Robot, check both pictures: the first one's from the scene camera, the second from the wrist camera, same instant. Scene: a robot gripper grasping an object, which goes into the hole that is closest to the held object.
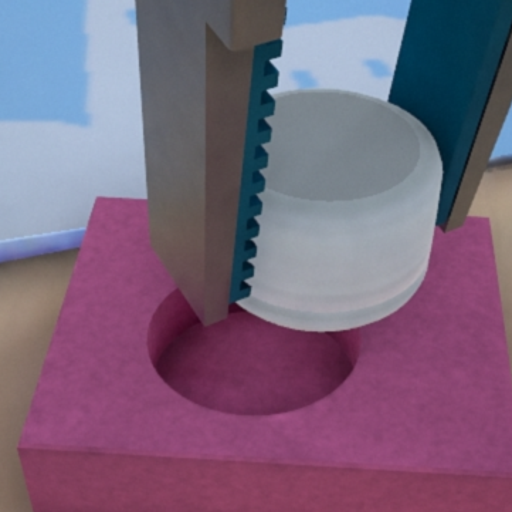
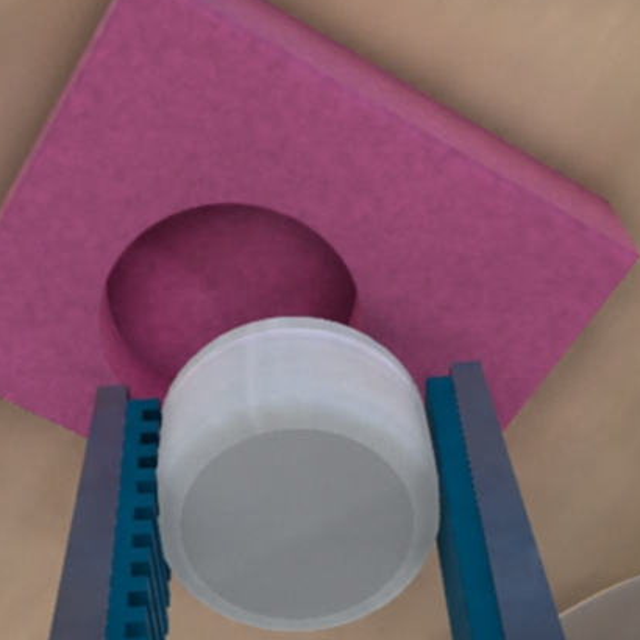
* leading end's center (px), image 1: (317, 264)
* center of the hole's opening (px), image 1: (254, 334)
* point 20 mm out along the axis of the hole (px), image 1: (254, 238)
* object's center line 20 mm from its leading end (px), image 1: (324, 153)
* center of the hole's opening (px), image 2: (230, 325)
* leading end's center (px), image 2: (292, 423)
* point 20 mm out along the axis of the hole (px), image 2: (228, 401)
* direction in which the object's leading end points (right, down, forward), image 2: [-0.01, -0.48, 0.88]
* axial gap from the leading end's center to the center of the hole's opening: 16 mm
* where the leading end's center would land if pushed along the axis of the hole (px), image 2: (289, 360)
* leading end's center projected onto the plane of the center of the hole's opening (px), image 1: (312, 341)
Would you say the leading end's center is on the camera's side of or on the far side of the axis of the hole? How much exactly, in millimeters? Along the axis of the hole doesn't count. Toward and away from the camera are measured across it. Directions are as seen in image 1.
camera's side, 1 mm
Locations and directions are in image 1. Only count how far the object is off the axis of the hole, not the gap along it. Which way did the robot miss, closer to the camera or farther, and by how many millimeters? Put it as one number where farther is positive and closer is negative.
-1 mm
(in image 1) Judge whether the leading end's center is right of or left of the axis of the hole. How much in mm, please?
right, 10 mm
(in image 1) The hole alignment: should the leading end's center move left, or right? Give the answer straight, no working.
left
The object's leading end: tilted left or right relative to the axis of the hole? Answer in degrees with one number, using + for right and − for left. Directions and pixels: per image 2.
0
